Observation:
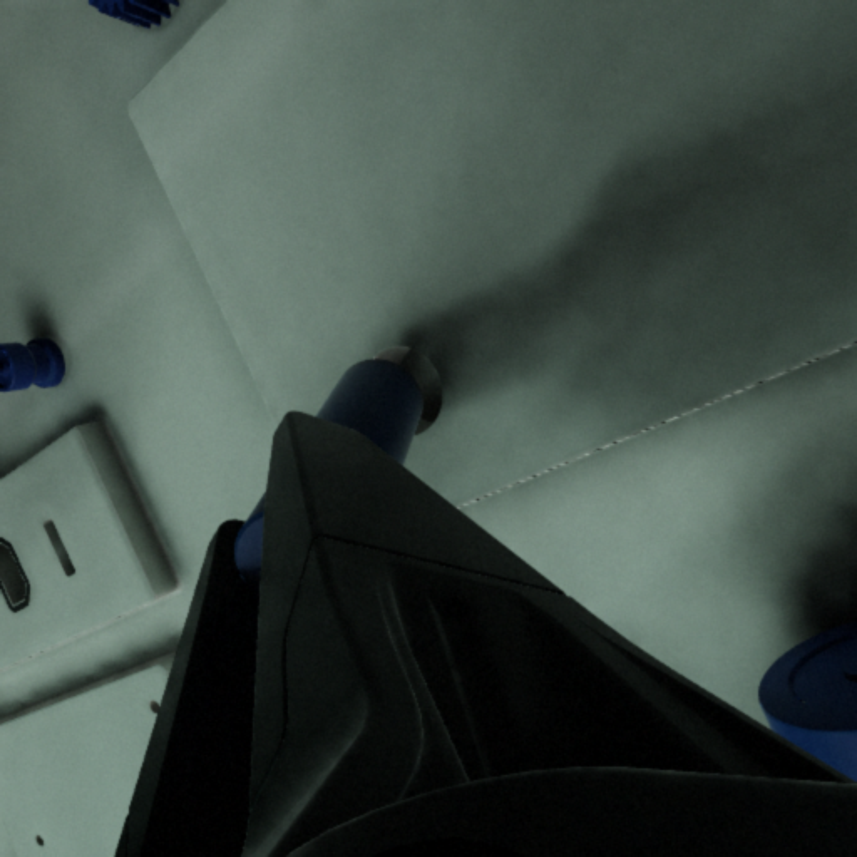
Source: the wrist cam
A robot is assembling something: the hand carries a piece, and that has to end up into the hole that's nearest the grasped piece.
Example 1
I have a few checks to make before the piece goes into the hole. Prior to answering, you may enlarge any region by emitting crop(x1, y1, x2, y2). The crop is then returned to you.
crop(310, 310, 480, 480)
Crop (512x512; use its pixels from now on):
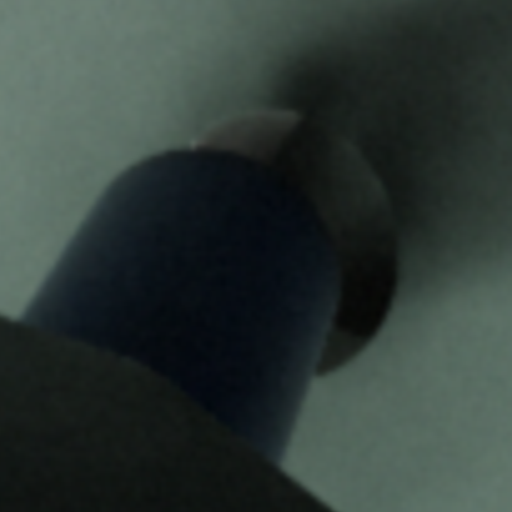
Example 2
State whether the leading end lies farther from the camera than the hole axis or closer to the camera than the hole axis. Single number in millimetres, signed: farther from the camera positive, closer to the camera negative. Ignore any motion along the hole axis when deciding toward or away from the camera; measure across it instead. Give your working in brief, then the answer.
Leading end at (210, 269), hole at (275, 246)
Gap along the axis ≈ 8.0 mm
Pushed straight in, it lands at (275, 249)
Its miss has a component of 1.1 px farther from the camera
Scale that way ≈ 13.83 px/mm
Offset = 1.1 / 13.83 = 0.1 mm
=> 0.1
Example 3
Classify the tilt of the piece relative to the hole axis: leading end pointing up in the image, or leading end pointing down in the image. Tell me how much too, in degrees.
Up, 19°
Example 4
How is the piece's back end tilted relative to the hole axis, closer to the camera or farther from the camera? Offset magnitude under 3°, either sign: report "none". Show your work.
Leading end at (210, 269)
10 mm back along its center line: (174, 341)
If it were straight, that would be at (118, 297)
The difference has a component of 32.4 px closer to the camera
At about 15.07 px/mm, that's 32.4 / 15.07 = 2.1 mm
Its back end leans asin(2.1 / 10) = 12° that way, so its leading end points farther from the camera
=> Closer
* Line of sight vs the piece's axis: 26°
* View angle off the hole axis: 30°
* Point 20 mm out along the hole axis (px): (98, 300)
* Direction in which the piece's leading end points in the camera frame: [0.14, -0.43, 0.89]
